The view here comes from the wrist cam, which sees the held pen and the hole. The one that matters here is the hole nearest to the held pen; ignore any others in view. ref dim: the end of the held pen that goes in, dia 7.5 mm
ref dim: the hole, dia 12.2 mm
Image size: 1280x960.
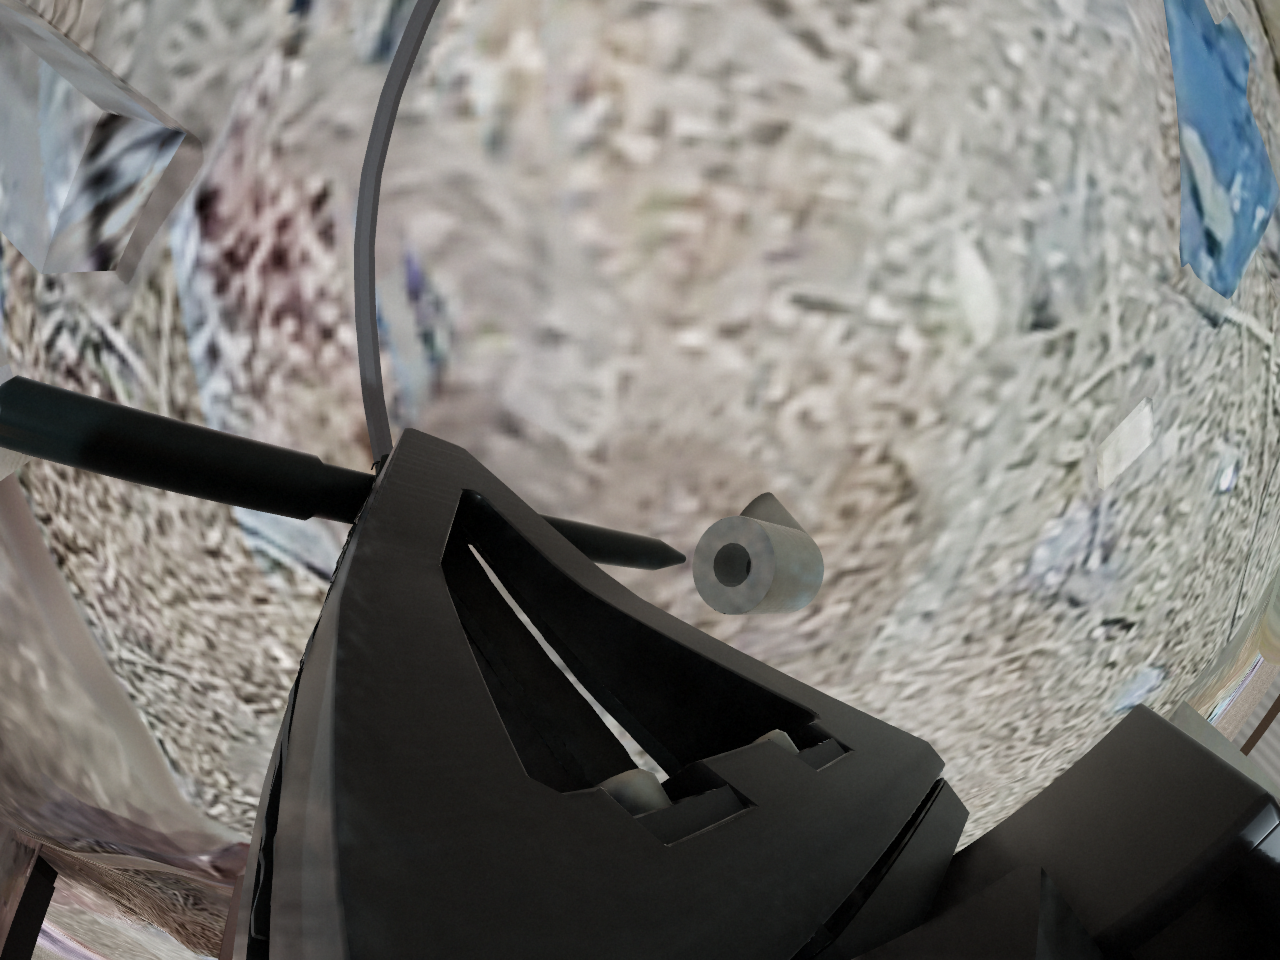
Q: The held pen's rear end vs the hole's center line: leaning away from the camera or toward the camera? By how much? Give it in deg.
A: toward, 4°
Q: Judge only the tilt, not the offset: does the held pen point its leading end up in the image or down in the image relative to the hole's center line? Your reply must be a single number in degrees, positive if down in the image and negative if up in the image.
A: 1
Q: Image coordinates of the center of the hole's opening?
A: (731, 564)
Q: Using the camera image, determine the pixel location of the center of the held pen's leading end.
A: (686, 559)
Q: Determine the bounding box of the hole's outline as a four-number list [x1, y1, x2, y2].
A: [713, 542, 750, 587]
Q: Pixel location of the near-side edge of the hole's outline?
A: (750, 567)
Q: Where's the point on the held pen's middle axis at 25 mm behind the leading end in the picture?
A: (621, 548)
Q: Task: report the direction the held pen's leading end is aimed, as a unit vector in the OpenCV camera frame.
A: [0.61, 0.20, 0.76]
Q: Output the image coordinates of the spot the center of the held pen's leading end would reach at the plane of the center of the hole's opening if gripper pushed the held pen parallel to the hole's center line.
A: (731, 564)
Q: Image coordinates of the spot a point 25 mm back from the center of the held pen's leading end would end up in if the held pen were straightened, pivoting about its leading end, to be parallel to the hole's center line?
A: (614, 550)
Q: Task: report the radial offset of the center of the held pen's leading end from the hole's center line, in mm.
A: 0 mm
